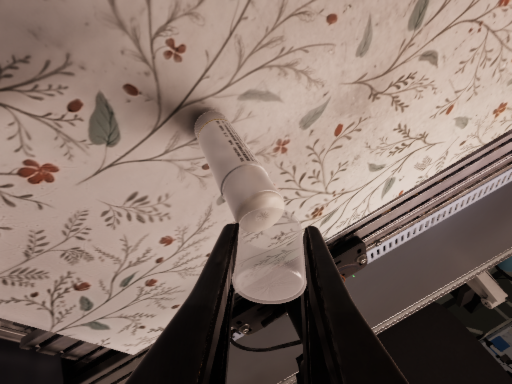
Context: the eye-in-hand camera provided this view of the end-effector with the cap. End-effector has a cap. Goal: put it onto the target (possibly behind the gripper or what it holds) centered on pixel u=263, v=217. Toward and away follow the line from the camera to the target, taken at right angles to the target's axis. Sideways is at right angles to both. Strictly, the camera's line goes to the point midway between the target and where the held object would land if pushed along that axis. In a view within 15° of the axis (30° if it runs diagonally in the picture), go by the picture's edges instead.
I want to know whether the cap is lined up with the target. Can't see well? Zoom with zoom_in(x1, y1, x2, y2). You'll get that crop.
zoom_in(190, 160, 330, 300)
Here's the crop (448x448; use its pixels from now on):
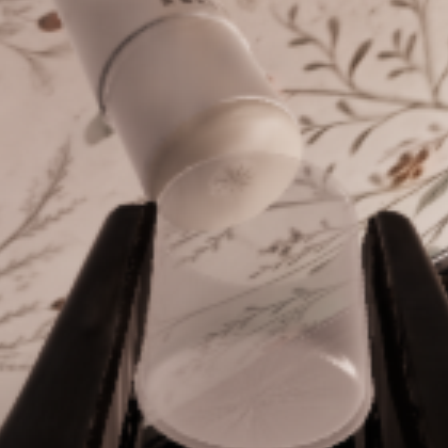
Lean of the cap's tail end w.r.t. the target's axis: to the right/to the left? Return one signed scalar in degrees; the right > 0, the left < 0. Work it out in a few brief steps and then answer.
Leading end at [255, 224]
20 mm back along its center line: [253, 361]
If it were straight, that would be at [327, 350]
The difference has a component of 68.9 px to the left
At about 9.05 px/mm, that's 68.9 / 9.05 = 7.6 mm
Its tail end leans asin(7.6 / 20) = 22° that way, so its leading end points to the right
=> -22
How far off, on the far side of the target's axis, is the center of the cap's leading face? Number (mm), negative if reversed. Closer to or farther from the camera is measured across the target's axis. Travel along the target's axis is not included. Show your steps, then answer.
Leading end at [255, 224], target at [234, 182]
Gap along the axis ≈ 7.7 mm
Pushed straight on, it lands at [232, 184]
Its miss has a component of 0.5 px further from the camera
Scale that way ≈ 4.82 px/mm
Offset = 0.5 / 4.82 = 0.1 mm
=> +0.1
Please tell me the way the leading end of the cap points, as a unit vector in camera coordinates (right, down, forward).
[0.05, -0.64, 0.77]
